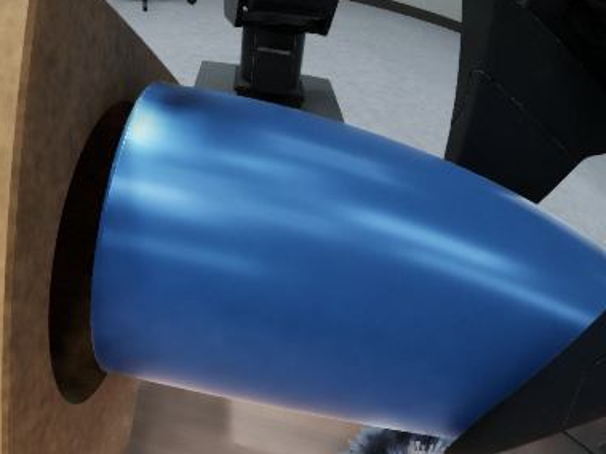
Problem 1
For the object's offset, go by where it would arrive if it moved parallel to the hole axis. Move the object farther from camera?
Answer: No
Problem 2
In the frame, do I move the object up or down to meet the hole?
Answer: down
